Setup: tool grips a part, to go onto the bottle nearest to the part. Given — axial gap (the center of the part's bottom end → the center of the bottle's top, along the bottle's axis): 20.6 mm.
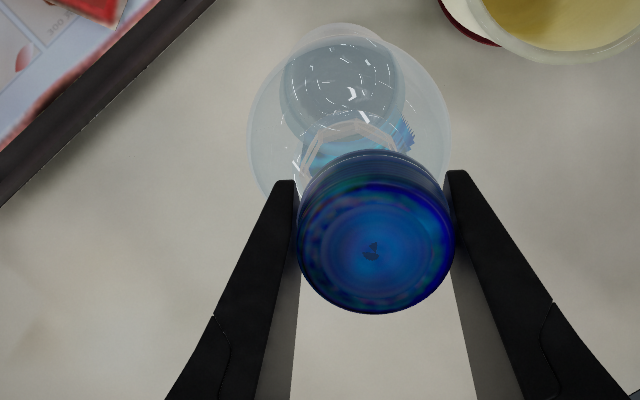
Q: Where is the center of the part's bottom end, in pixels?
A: (371, 216)

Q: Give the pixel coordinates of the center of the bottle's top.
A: (352, 180)

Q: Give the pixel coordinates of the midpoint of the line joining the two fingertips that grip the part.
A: (360, 187)

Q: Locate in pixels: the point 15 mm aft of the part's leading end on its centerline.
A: (375, 251)

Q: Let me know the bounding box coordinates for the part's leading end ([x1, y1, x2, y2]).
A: [299, 147, 445, 277]

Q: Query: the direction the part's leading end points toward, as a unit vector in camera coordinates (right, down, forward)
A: [0.04, -0.44, 0.90]

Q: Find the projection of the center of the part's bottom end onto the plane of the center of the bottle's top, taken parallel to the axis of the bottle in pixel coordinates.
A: (366, 186)

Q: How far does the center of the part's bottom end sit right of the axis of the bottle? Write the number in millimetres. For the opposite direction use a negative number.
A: 3.1

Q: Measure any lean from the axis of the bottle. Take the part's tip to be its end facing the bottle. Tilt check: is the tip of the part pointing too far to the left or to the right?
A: right

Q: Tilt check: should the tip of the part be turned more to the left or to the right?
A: left

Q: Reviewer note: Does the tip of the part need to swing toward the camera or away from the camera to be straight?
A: The tip needs to swing 6° away from the camera.

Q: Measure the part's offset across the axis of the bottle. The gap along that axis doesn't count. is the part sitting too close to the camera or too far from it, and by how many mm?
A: too far from the camera, 2.3 mm

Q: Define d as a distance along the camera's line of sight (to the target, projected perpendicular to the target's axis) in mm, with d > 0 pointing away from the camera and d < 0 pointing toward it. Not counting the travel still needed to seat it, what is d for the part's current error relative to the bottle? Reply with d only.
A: 2.3

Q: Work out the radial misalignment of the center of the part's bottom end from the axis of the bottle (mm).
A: 3.9 mm
